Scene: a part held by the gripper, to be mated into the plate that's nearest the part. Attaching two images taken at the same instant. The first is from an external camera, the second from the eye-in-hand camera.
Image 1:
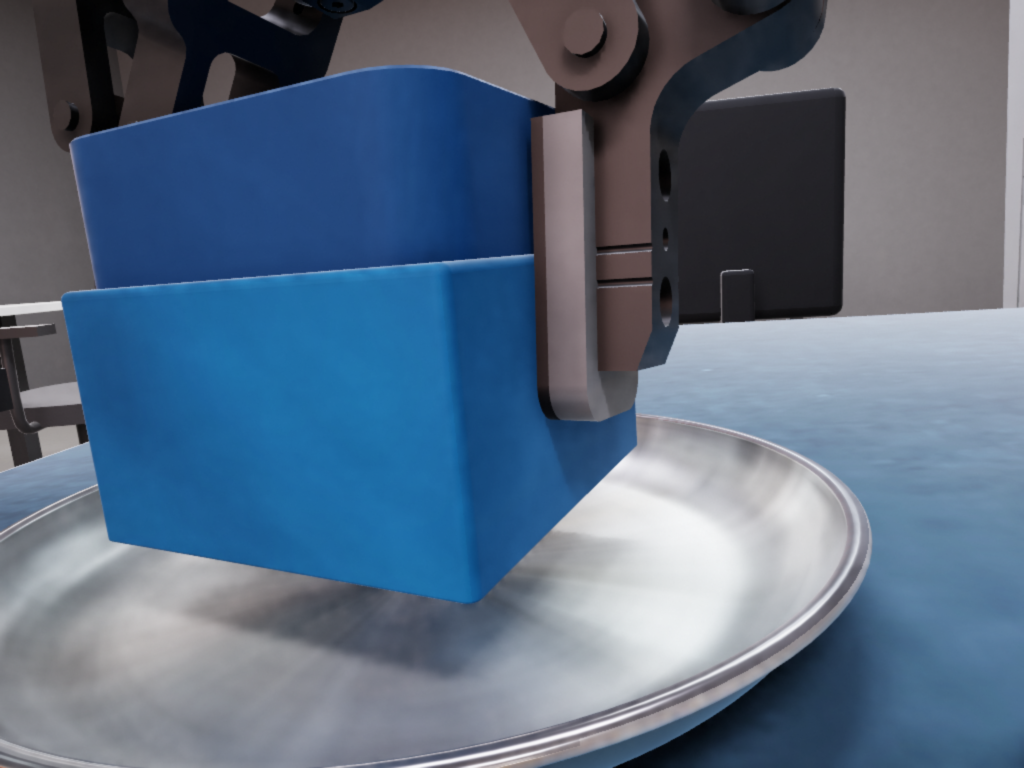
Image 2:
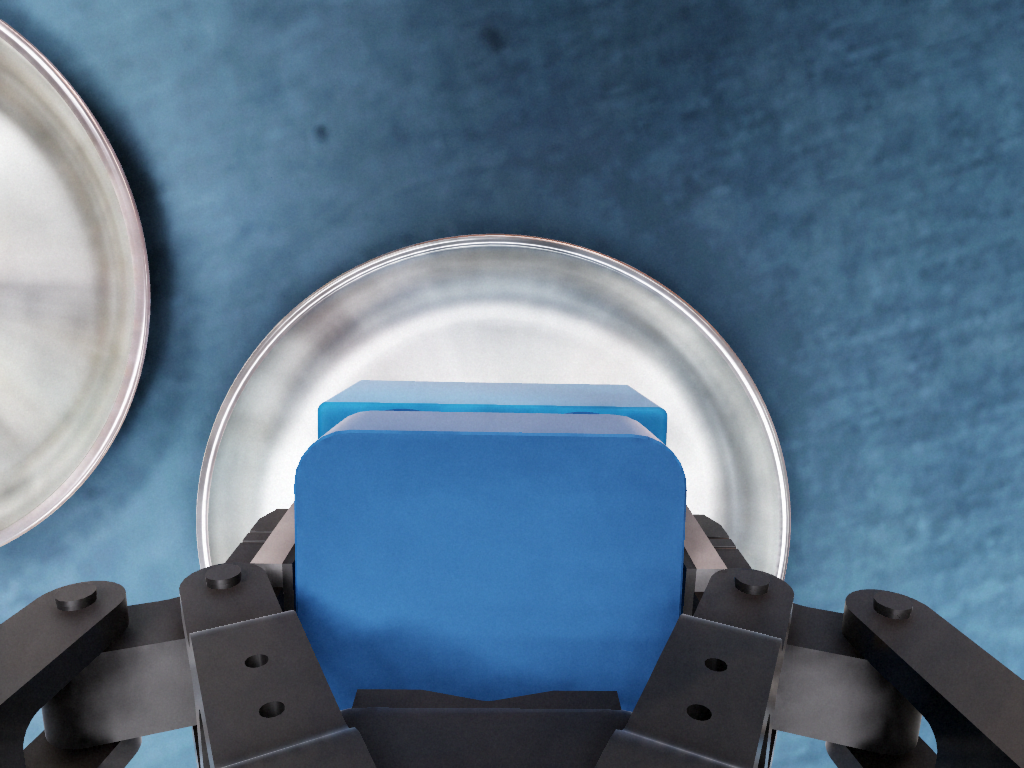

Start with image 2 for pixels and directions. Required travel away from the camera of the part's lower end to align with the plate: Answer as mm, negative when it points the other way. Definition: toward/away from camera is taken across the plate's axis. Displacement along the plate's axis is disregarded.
5.8
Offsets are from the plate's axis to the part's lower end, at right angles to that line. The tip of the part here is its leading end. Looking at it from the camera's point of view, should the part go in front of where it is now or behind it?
behind
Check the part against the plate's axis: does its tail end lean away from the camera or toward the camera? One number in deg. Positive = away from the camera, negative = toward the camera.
-1
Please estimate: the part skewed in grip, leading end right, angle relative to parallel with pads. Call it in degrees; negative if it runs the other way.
0
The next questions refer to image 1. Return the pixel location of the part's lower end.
(403, 487)
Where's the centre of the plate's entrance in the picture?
(419, 493)
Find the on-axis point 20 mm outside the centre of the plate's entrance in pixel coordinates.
(408, 380)
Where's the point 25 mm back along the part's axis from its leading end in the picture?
(385, 337)
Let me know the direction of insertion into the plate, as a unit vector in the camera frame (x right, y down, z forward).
[0.07, 0.98, 0.18]
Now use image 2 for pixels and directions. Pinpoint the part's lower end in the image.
(492, 516)
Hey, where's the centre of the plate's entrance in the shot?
(496, 536)
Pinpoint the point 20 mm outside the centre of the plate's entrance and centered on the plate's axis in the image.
(495, 568)
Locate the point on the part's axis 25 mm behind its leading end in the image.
(491, 554)
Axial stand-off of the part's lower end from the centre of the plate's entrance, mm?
3.2 mm
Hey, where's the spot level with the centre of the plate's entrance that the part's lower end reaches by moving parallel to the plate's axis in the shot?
(492, 512)
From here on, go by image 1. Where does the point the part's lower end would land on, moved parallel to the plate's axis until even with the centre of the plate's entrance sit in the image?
(404, 505)
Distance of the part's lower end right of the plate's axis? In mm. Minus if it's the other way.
-2.6
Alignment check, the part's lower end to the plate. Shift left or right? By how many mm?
2.6 mm right
